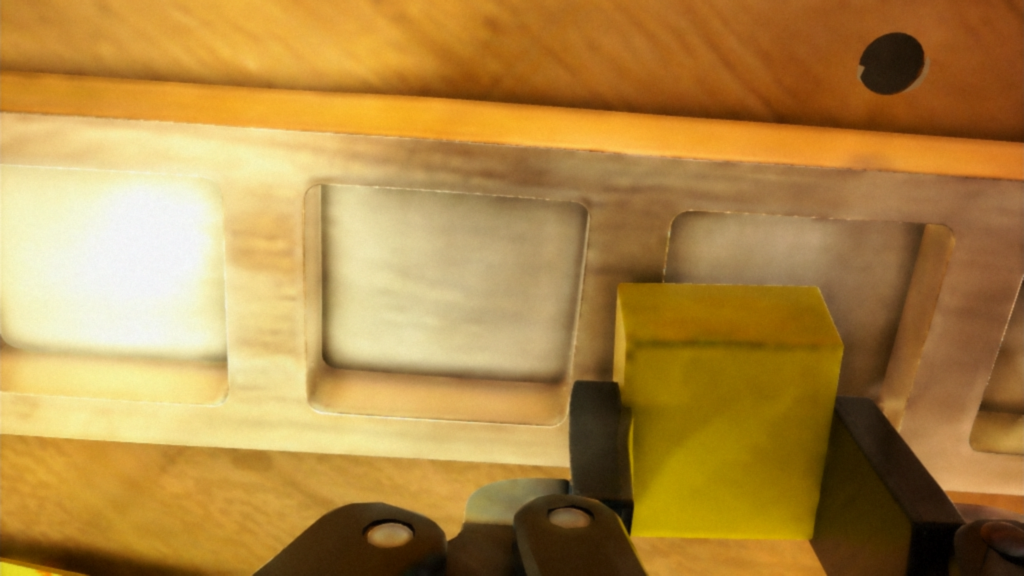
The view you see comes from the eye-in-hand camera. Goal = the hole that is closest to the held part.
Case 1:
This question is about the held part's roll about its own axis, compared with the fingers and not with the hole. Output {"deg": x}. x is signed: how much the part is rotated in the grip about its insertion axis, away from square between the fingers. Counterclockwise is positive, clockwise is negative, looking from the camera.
{"deg": 3}
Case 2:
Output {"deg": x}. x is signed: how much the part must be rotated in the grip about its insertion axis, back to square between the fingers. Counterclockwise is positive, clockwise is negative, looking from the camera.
{"deg": -3}
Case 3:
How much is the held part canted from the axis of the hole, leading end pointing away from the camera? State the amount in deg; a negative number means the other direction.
+2
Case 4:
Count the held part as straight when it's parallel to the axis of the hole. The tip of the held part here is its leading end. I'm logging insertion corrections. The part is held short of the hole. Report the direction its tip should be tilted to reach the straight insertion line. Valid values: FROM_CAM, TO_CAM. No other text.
TO_CAM
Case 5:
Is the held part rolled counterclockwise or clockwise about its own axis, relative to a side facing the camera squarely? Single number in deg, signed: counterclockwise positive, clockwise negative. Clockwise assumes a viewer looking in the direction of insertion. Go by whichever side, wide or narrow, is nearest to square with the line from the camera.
-17
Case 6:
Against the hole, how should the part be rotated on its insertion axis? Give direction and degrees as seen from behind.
Clockwise 3°
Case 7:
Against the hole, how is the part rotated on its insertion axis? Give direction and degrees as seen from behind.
Anticlockwise 3°
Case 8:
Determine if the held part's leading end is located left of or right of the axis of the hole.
Left
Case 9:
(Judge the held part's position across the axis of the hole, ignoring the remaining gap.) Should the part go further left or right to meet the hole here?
right
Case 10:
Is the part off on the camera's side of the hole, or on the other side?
the other side
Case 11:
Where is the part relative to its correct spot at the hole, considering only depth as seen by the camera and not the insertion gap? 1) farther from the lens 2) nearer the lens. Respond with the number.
1
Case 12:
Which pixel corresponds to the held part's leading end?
[708, 380]
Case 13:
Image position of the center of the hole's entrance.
[790, 334]
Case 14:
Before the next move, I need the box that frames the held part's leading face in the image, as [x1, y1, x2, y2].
[607, 281, 819, 471]
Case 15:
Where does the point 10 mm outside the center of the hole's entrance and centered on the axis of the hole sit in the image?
[804, 372]
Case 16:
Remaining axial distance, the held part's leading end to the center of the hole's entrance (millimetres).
2.8 mm
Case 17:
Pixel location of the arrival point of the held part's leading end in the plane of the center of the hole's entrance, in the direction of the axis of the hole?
[705, 369]
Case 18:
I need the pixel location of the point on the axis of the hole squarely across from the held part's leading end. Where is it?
[794, 344]
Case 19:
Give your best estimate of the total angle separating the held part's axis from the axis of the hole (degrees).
2
